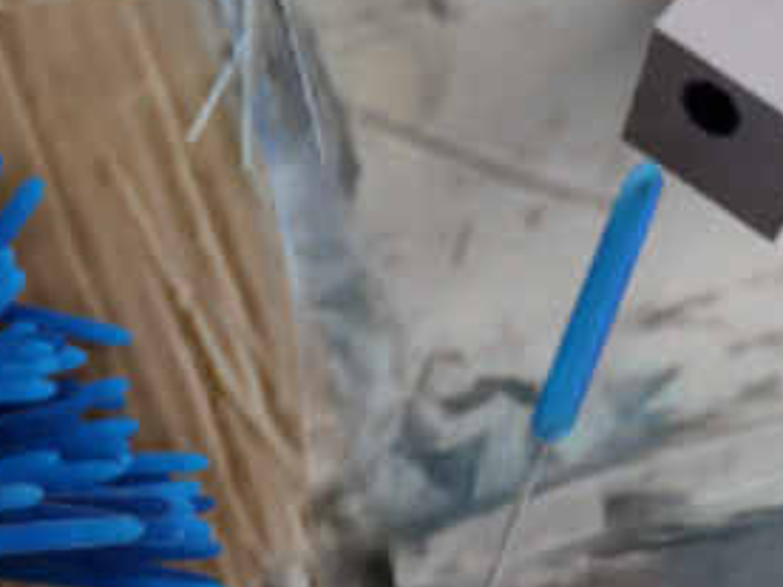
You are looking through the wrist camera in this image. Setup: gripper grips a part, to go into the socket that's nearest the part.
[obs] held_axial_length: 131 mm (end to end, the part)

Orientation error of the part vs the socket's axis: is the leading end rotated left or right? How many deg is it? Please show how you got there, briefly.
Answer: Leading end at (650, 166)
50 mm back along its center line: (530, 478)
If it were straight, that would be at (441, 426)
The difference has a component of 101.6 px right
At about 7.51 px/mm, that's 101.6 / 7.51 = 13.5 mm
Its back end leans asin(13.5 / 50) = 16° that way, so its leading end points left
Answer: Left, 16 deg
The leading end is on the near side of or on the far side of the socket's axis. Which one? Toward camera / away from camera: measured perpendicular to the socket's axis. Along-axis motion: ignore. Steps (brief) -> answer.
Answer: Leading end at (650, 166), socket at (710, 108)
Gap along the axis ≈ 12.1 mm
Pushed straight in, it lands at (696, 110)
Its miss has a component of 10.4 px to the far side
Scale that way ≈ 4.54 px/mm
Offset = 10.4 / 4.54 = 2.3 mm
Answer: Far side
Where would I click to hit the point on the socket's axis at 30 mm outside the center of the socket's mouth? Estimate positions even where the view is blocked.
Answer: (592, 256)
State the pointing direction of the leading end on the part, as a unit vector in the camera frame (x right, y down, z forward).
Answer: [0.35, -0.91, 0.22]
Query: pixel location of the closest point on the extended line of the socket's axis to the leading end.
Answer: (664, 166)
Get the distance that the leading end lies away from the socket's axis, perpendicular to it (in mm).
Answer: 2.7 mm
